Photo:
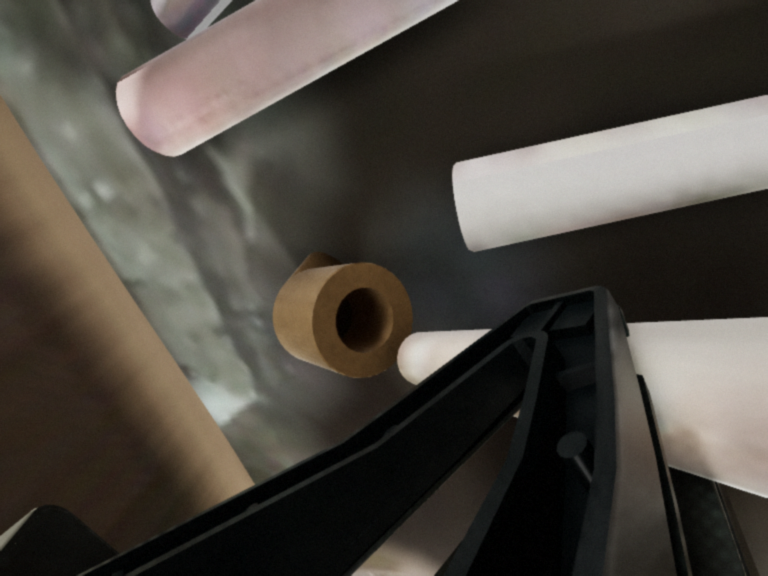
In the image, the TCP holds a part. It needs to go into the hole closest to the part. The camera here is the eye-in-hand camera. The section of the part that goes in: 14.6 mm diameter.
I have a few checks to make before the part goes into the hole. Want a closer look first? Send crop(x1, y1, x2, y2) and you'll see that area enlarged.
crop(270, 240, 510, 480)
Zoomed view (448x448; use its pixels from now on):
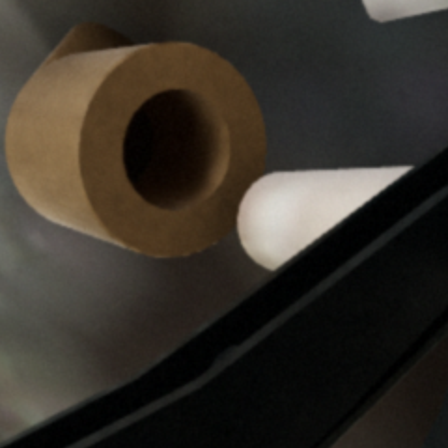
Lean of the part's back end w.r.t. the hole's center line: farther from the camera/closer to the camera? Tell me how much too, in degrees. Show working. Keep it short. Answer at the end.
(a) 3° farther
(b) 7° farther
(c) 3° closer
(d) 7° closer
If it were straight, the part would be seen about 36° from end-on
It's seen about 29° from end-on
Its back end leans 36 - 29 = 7° closer to the camera, so its leading end points farther from the camera
Final answer: d
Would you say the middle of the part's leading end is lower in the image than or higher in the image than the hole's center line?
lower
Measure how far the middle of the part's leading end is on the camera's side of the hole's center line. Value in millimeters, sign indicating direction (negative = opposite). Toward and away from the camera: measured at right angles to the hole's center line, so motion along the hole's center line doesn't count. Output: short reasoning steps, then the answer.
Leading end at [278, 220], hole at [178, 149]
Gap along the axis ≈ 9.8 mm
Pushed straight in, it lands at [239, 212]
Its miss has a component of 70.6 px farther from the camera
Scale that way ≈ 6.02 px/mm
Offset = 70.6 / 6.02 = 11.7 mm
Final answer: -11.7
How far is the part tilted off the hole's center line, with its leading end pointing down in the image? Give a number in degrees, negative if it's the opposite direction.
3
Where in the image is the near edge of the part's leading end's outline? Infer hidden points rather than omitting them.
[235, 214]
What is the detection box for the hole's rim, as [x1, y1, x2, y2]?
[122, 88, 230, 210]
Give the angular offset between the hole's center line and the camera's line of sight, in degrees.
28
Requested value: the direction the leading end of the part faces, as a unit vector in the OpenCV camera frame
[-0.41, 0.08, 0.91]
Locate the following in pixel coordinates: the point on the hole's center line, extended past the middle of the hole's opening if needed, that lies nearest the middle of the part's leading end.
[214, 153]
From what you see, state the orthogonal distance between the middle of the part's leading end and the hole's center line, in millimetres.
13.8
